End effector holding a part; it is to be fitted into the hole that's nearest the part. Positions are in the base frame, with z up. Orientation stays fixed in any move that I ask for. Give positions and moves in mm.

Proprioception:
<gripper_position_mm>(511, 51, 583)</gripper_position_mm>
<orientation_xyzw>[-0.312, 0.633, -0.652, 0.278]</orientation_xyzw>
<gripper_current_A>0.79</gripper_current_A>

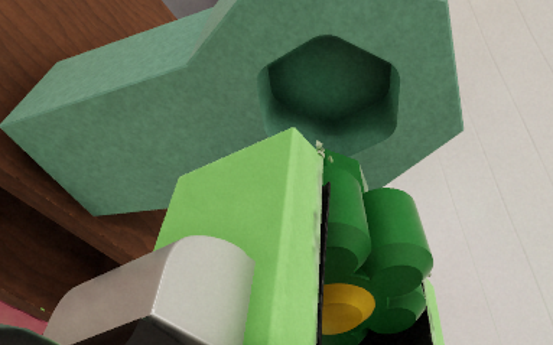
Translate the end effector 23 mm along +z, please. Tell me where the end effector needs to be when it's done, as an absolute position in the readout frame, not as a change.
(511, 51, 606)
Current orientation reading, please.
[-0.312, 0.633, -0.652, 0.278]
